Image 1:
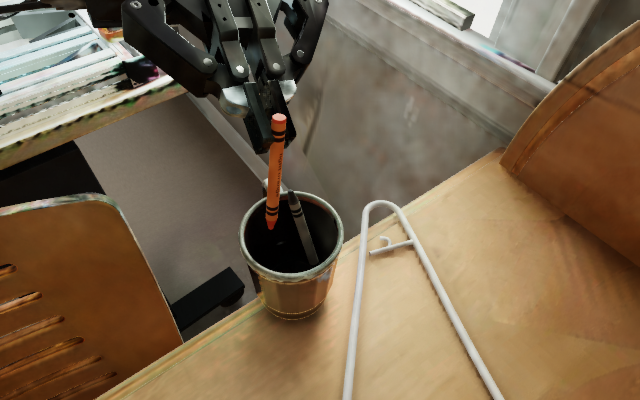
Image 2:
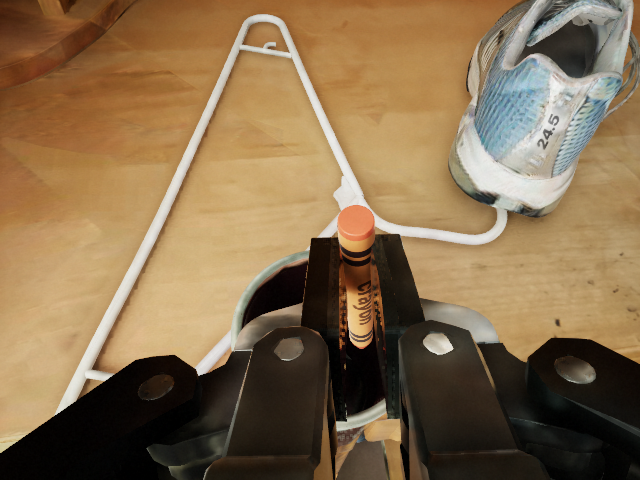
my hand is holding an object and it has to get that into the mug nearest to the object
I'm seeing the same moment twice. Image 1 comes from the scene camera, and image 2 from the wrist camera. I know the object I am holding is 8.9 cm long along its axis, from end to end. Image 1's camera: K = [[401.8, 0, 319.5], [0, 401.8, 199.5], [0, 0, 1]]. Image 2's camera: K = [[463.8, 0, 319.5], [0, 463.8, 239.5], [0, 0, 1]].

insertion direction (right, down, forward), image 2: [-0.07, 0.57, 0.82]
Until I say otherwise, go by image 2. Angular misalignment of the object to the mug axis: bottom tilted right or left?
right
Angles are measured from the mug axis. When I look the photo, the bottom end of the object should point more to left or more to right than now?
left
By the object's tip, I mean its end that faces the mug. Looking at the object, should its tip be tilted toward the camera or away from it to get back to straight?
toward
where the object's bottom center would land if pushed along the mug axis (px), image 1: (270, 229)
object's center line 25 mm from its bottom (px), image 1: (272, 202)
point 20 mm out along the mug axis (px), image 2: (333, 303)
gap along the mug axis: 1.0 mm
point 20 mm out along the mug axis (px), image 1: (290, 213)
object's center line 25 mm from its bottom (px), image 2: (360, 322)
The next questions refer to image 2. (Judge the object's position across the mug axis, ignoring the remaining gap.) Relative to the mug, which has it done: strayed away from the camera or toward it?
toward
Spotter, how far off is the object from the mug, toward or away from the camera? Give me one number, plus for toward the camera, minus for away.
+3.4 mm
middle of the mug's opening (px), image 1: (291, 230)
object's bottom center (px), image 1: (270, 228)
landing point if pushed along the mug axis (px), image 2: (361, 345)
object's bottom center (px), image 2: (361, 344)
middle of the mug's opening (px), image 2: (328, 327)
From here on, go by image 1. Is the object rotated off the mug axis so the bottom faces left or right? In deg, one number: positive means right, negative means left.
-7
